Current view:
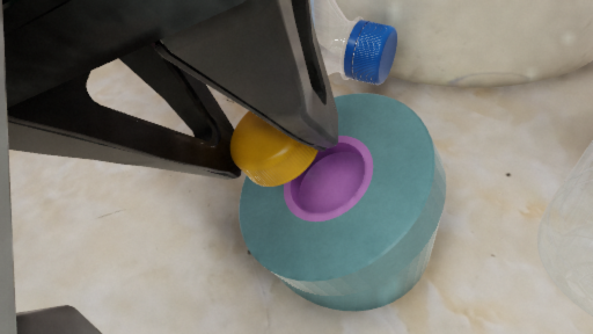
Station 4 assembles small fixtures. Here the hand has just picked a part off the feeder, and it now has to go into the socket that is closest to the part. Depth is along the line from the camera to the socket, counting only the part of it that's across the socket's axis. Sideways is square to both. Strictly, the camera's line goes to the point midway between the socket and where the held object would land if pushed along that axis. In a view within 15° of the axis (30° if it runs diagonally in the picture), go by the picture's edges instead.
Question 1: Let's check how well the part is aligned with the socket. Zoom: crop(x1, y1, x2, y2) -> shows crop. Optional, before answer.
crop(190, 70, 410, 290)
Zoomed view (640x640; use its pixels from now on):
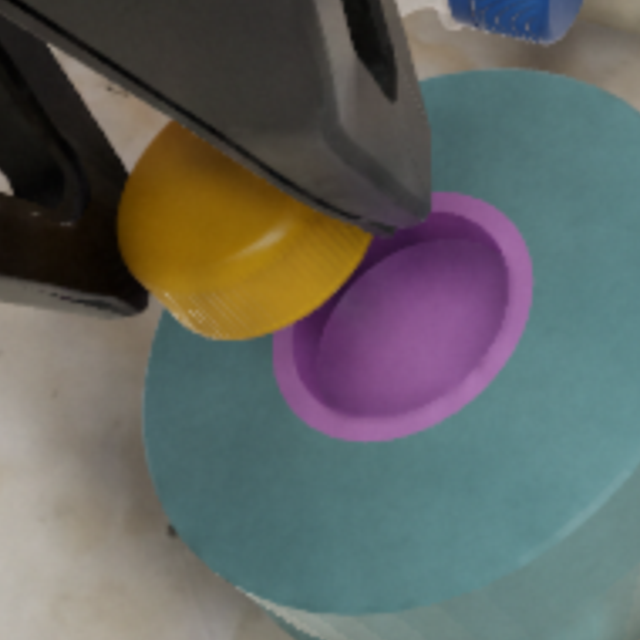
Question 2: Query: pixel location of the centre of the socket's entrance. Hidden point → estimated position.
(396,310)
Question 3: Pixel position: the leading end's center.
(269,228)
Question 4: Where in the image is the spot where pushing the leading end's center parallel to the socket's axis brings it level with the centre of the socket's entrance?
(365,332)
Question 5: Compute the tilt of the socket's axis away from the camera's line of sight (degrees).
42
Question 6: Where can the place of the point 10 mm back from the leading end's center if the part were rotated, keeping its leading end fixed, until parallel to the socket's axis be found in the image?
(223,178)
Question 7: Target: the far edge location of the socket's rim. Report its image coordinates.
(339,248)
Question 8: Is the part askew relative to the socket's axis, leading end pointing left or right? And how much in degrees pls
0°
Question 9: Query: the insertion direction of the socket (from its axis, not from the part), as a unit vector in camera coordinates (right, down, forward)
[0.48, 0.52, 0.70]
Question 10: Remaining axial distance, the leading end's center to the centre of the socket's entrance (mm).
24 mm
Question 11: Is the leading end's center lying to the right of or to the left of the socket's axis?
left
